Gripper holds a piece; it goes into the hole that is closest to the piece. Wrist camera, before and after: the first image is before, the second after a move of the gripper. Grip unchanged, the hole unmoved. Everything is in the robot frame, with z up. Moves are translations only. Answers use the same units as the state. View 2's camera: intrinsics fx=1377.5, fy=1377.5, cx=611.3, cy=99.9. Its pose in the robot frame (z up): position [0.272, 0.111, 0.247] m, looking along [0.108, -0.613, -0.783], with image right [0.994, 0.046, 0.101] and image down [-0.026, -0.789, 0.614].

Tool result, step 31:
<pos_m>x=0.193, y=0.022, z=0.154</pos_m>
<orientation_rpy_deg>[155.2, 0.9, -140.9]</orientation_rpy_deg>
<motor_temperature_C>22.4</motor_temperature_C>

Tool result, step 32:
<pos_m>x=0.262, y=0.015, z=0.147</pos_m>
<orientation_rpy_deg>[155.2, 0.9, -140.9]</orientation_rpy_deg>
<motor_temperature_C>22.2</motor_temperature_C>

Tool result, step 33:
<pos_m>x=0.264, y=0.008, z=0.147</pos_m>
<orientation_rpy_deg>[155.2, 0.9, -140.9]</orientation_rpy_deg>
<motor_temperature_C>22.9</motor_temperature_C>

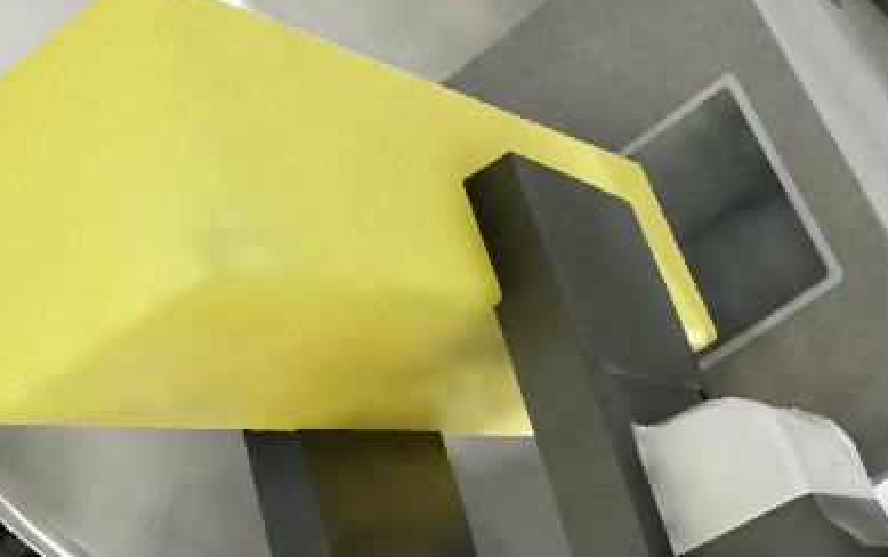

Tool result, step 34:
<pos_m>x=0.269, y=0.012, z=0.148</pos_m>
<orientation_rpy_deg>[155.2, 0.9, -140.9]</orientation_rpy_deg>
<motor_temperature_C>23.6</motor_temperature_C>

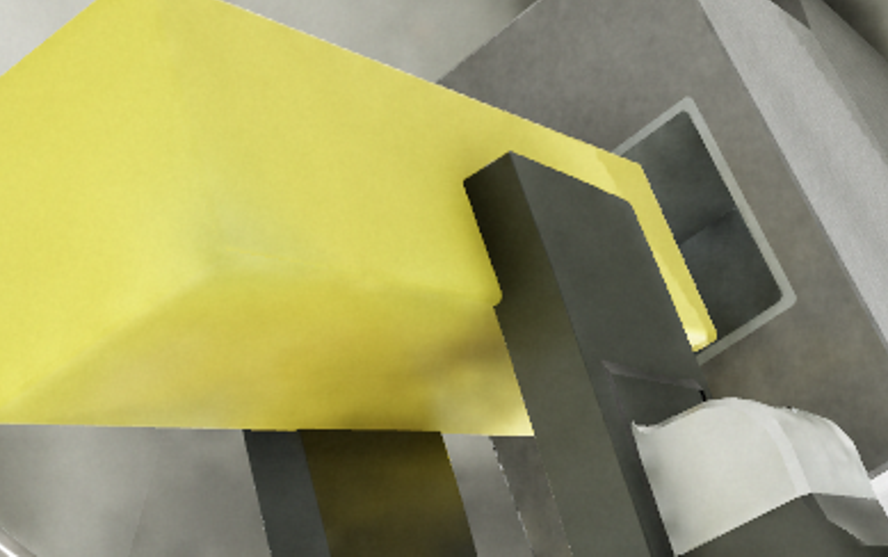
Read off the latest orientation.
[155.2, 0.9, -140.9]

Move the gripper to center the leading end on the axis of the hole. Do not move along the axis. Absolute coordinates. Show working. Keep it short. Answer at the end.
Now at x=0.269, y=0.012, z=0.148
Move by x=0.002, y=0.004, z=-0.004
x: 0.269 + 0.002 = 0.271
y: 0.012 + 0.004 = 0.016
z: 0.148 - 0.004 = 0.144
=> x=0.271, y=0.016, z=0.144
